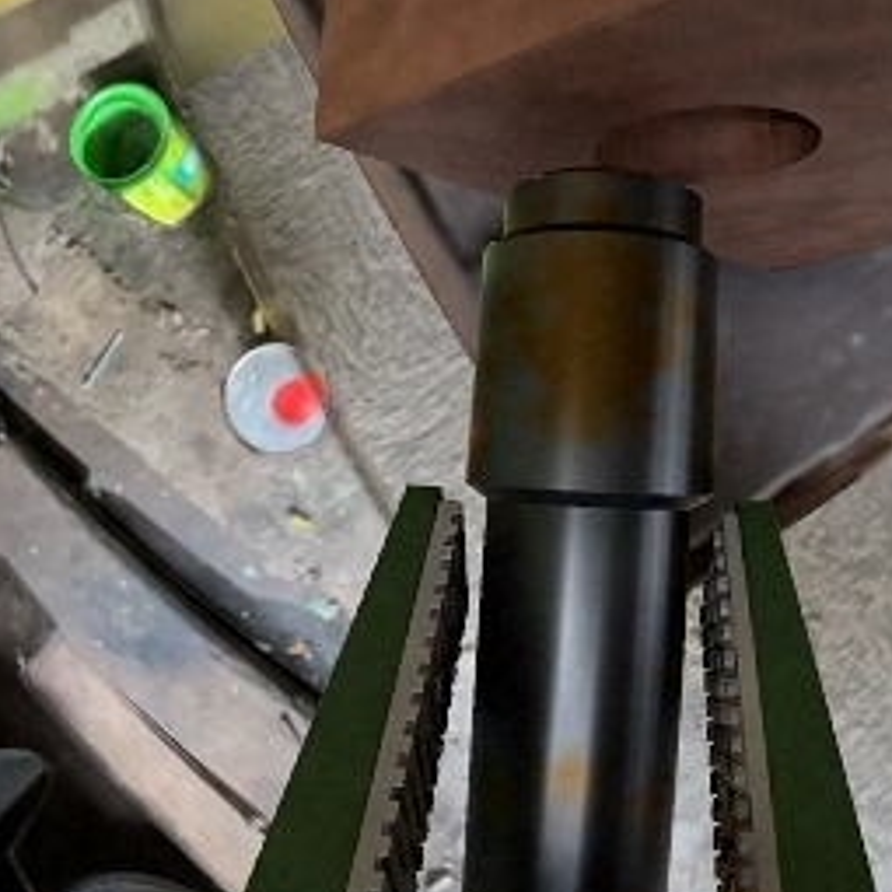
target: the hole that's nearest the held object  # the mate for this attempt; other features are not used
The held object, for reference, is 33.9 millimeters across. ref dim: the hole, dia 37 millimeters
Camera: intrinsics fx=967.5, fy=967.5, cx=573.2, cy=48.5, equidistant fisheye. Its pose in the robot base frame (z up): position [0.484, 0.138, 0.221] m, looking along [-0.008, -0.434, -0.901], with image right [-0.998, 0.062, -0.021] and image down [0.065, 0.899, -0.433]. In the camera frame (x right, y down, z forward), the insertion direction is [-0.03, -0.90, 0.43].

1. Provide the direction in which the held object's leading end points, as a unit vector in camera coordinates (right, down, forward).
[0.06, -0.90, 0.44]
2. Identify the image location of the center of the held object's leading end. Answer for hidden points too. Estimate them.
[605, 190]
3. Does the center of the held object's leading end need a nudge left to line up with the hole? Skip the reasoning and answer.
No
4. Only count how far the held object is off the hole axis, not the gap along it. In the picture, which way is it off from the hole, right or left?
left
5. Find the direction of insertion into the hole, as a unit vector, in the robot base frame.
[-0.04, -1.00, 0.00]
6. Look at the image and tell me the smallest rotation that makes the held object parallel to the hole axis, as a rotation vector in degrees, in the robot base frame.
[0, 0, 5]
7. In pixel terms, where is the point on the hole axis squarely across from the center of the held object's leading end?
[712, 203]
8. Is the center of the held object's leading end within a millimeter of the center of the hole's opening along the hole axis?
No
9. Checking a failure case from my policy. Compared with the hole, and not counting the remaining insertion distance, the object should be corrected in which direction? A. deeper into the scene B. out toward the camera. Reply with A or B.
A
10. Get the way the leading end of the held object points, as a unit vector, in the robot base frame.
[-0.12, -0.99, -0.01]
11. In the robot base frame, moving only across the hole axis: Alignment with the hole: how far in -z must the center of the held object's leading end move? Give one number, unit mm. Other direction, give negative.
+9.5
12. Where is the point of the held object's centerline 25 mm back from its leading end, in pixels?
[596, 357]
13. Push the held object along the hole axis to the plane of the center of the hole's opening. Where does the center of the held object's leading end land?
[602, 132]
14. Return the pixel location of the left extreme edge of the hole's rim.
[593, 156]
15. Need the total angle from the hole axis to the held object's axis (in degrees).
5°
